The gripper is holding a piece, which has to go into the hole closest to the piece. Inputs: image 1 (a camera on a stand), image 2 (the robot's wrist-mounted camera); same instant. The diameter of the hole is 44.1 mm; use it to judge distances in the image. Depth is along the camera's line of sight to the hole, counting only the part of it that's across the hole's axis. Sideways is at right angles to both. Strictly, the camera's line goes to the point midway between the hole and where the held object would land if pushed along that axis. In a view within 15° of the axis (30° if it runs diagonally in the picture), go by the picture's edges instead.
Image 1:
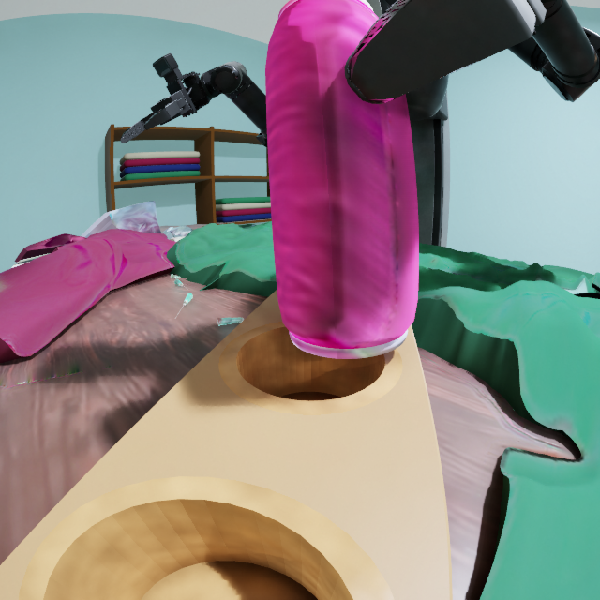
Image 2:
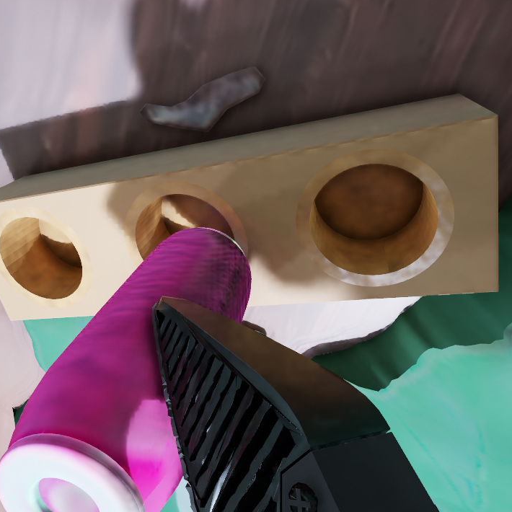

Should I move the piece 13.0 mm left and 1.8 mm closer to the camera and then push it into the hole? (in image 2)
No. Tilt the piece's tail end 5° farther from the camera, pivoting on its leading end. Then make that move, and push it straight in.
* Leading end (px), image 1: (348, 332)
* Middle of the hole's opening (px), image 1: (310, 354)
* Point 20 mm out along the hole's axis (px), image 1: (311, 290)
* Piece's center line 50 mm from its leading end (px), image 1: (341, 165)
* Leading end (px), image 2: (205, 268)
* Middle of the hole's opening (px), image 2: (184, 243)
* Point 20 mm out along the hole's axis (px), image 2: (167, 267)
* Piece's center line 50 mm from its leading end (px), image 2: (163, 339)
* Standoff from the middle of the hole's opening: 4.5 mm
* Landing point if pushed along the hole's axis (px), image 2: (208, 263)
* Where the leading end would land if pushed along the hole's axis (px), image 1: (347, 345)
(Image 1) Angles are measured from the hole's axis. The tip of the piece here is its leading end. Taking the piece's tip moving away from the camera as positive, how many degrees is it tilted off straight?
-3°
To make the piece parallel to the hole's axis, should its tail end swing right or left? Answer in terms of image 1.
Right
